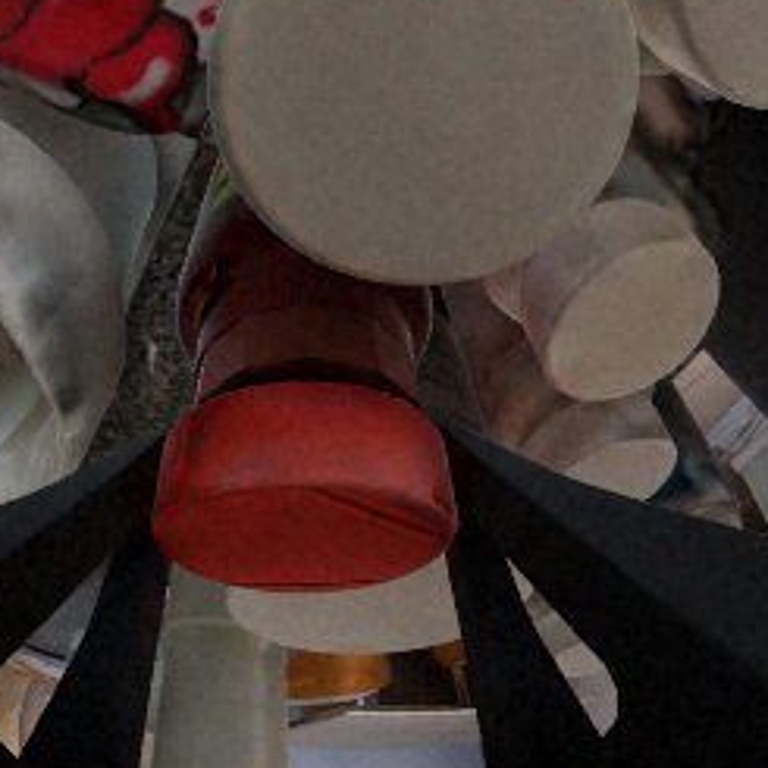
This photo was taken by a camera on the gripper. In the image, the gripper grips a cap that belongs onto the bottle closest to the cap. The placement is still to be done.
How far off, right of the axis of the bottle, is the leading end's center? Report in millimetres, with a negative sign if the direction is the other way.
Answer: -0.6
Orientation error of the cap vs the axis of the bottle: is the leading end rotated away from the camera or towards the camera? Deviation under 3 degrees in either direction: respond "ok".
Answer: towards
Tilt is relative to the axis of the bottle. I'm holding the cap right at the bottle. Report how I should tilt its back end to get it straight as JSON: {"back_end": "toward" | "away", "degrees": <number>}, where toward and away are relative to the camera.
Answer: {"back_end": "toward", "degrees": 5}
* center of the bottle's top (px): (307, 443)
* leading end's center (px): (304, 464)
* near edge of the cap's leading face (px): (302, 376)
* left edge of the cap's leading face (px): (165, 462)
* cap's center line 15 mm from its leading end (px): (305, 546)
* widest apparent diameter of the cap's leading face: 279 px
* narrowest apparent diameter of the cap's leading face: 144 px
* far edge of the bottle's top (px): (308, 504)
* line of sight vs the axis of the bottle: 52 degrees
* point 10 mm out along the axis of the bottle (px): (308, 490)
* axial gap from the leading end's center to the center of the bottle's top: 4.6 mm
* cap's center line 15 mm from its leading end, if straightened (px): (305, 542)
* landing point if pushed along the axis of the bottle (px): (304, 443)
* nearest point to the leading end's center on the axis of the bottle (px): (307, 464)
